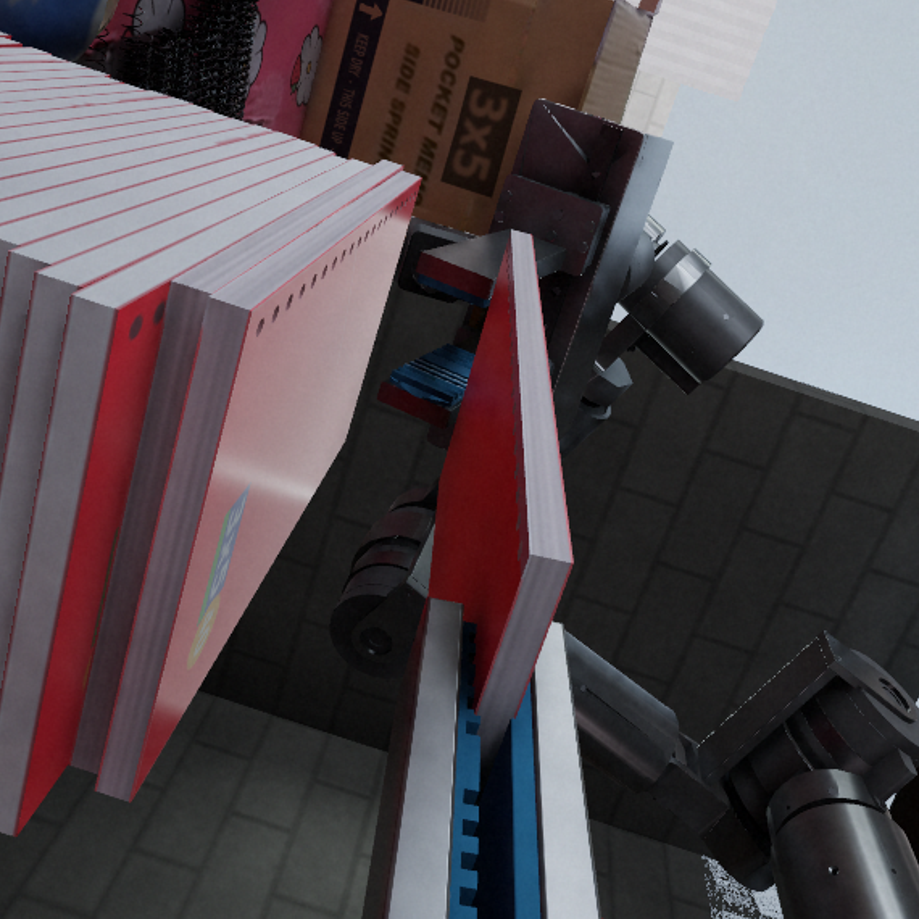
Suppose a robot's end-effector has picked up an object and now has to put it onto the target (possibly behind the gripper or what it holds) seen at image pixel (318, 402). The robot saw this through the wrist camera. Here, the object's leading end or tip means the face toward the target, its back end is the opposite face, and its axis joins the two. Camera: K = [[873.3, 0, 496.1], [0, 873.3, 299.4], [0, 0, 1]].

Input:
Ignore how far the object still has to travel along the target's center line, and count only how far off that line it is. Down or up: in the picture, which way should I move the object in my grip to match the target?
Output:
up
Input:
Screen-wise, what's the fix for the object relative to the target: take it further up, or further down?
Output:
Take it further up on the screen.
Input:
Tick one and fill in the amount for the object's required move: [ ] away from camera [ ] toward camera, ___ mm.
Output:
Toward camera, 4.6 mm
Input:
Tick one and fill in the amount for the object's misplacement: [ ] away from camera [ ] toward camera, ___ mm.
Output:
Away from camera, 4.6 mm
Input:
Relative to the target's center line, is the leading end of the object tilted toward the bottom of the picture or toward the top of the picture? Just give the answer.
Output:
Down
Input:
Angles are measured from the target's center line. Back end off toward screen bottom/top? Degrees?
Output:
Toward screen top, 6°
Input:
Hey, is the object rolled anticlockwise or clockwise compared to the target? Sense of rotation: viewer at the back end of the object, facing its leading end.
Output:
Anticlockwise
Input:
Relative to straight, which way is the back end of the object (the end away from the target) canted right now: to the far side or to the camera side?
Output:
Far side
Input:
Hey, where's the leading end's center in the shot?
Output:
(466, 502)
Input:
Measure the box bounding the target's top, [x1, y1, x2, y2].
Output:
[129, 176, 423, 806]
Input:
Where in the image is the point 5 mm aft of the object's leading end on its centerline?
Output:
(489, 507)
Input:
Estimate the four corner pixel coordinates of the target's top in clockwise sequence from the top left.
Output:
(252, 308), (423, 176), (345, 441), (129, 806)
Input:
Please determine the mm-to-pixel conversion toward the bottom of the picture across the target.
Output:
4.9
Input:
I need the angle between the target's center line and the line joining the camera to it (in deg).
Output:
81°
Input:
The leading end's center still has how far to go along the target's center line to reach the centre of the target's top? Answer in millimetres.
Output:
35.6 mm
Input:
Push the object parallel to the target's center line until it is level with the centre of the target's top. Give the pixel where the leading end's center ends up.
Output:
(304, 448)
